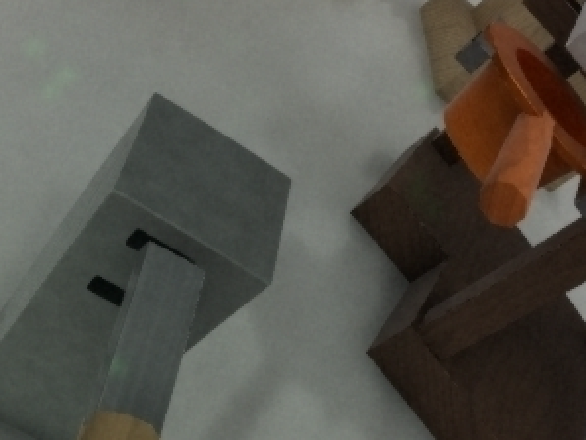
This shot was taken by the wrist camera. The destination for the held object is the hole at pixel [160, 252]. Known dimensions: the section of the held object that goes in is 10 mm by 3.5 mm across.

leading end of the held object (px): (172, 259)
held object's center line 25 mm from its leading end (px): (128, 407)
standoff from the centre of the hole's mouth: 6.9 mm
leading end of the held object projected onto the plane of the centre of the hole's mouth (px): (182, 228)
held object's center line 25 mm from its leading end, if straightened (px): (128, 394)

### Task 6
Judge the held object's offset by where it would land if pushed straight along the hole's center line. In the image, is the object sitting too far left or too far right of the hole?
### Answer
Right

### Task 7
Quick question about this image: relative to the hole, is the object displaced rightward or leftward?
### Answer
It's displaced rightward.

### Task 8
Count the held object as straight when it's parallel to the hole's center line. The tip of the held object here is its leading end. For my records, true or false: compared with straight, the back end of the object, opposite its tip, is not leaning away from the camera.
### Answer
False

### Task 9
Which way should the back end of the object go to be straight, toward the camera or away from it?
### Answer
Toward the camera, by 8°.

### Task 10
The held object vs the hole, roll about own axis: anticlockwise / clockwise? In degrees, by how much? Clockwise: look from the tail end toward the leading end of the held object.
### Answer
clockwise, 3°

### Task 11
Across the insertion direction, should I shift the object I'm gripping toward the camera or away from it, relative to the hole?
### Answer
I should shift it away from the camera.
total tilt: 8°
